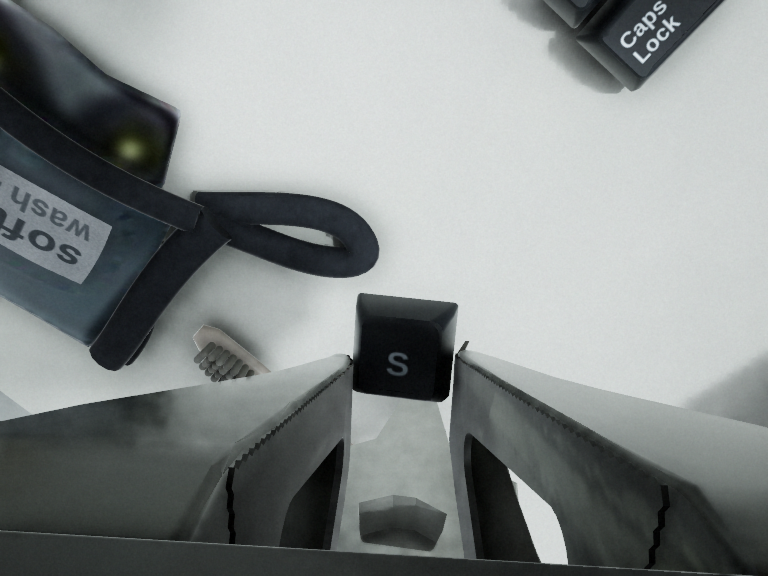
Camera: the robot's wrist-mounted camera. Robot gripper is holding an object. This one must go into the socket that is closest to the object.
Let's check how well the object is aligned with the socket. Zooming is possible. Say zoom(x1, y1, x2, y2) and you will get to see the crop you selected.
zoom(210, 186, 600, 576)
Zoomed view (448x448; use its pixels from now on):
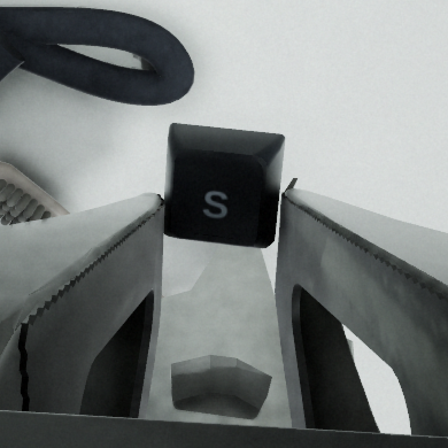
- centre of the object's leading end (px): [215, 244]
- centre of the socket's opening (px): [218, 384]
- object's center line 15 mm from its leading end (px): [223, 152]
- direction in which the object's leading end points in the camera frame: [-0.07, 0.97, 0.23]
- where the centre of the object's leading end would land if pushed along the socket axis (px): [214, 392]
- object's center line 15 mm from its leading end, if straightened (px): [216, 162]
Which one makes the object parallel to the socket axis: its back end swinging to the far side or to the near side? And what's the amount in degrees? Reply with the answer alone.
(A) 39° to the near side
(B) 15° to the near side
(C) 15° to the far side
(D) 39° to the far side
B
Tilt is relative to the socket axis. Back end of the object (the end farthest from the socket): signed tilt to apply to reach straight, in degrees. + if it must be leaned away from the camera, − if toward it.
-15°
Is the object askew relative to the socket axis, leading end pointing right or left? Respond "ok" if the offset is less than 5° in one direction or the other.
ok
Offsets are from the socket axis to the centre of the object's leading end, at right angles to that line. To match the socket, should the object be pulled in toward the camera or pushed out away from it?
Pushed out
